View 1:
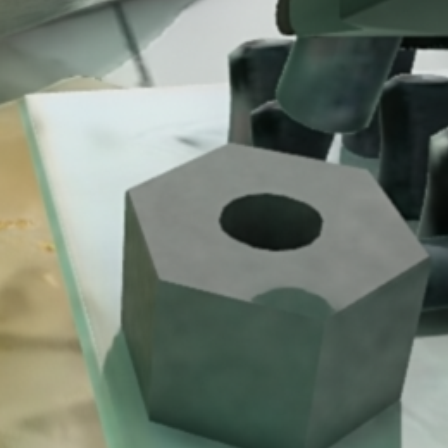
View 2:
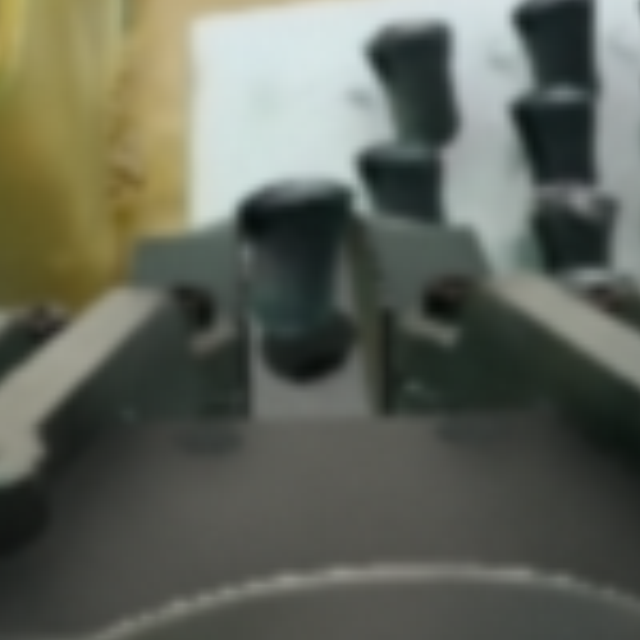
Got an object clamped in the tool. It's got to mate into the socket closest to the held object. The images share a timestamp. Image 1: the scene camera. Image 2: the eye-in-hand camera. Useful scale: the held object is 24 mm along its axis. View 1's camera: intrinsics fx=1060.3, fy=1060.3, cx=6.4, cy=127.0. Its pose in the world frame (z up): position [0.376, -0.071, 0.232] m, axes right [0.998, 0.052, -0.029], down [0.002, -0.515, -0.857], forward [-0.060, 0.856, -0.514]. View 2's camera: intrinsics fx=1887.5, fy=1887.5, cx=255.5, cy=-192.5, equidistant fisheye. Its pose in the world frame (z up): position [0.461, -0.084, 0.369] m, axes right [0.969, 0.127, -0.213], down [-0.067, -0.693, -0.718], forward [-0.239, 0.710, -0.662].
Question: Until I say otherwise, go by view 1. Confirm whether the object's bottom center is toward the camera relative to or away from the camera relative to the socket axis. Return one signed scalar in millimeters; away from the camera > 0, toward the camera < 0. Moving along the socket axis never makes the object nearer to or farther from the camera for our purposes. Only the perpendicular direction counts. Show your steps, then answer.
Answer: View 1: bottom at (319, 111), socket at (270, 220)
View 2: bottom at (292, 303), socket at (307, 341)
Let g be the gap along the axis, d the offset away from view 1's camera, and s the offset to the right in view 1
s ≈ 4.2 mm
In view 1 it looks 13.6 mm out along the axis: 0.82 g + 0.58 d - 0.01 s = 13.6
In view 2 it looks -0.1 mm across the axis (right is positive): 0.62 d + 0.79 s = -0.1
Solving: g = 20.5 mm, d = -5.5 mm
Answer: -5.5

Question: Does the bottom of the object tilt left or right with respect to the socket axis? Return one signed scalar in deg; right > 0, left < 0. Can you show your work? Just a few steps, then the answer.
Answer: Bottom at (319, 111)
10 mm back along its center line: (349, 36)
If it were straight, that would be at (330, 35)
The difference has a component of 18.4 px right
At about 9.17 px/mm, that's 18.4 / 9.17 = 2.0 mm
Its rear end leans asin(2.0 / 10) = 12° that way, so its bottom points left
Answer: -12

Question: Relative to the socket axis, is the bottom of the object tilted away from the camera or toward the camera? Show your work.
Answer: If it were straight, the object would be seen about 61° from end-on
It's seen about 66° from end-on
Its rear end leans 66 - 61 = 5° away from the camera, so its bottom points toward the camera
Answer: Toward
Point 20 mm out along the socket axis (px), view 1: (286, 89)
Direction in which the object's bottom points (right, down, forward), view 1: [-0.19, 0.85, 0.49]
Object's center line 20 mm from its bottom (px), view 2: (295, 214)
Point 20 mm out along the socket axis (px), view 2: (278, 264)
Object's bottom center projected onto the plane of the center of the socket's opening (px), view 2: (322, 381)
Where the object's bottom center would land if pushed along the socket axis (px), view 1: (300, 249)

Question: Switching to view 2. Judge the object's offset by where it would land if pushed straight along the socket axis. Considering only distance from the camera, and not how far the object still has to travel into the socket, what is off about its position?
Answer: It is too close to the camera
